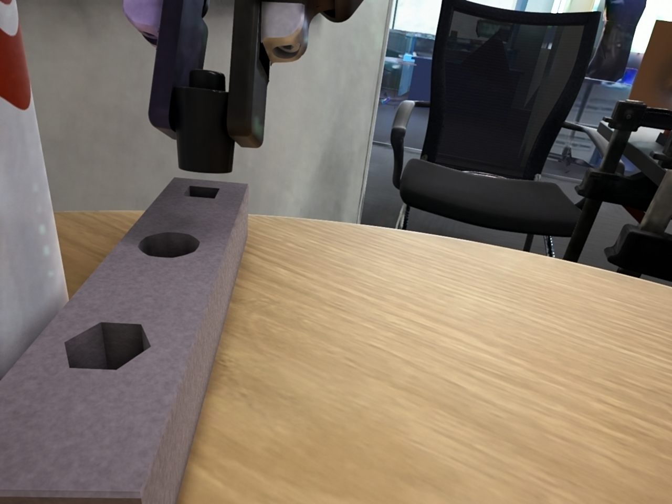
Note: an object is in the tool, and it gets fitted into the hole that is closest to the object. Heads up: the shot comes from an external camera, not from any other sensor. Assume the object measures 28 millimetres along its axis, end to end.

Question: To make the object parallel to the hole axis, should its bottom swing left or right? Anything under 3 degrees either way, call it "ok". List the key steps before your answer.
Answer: Bottom at x=205, y=170
20 mm back along its center line: x=207, y=100
If it were straight, that would be at x=204, y=101
The difference has a component of 3.0 px right
At about 3.64 px/mm, that's 3.0 / 3.64 = 0.8 mm
Its back end leans asin(0.8 / 20) = 2° that way, so its bottom points left
Final answer: ok
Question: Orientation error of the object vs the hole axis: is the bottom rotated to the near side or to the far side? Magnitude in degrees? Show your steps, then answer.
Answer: If it were straight, the object would be seen about 73° from end-on
It's seen about 83° from end-on
Its back end leans 83 - 73 = 10° to the far side, so its bottom points to the near side
Final answer: 10 degrees to the near side
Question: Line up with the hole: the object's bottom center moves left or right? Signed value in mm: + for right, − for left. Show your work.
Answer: Bottom at x=205, y=170, hole at x=169, y=244
Gap along the axis ≈ 24.7 mm
Pushed straight in, it lands at x=206, y=243
Its miss has a component of 37.3 px right
Scale that way ≈ 3.26 px/mm
Offset = 37.3 / 3.26 = 11.4 mm
Final answer: -11.4
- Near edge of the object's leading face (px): x=207, y=173
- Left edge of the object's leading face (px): x=178, y=168
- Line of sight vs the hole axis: 64 degrees
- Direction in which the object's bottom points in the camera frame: [-0.10, 0.96, 0.27]
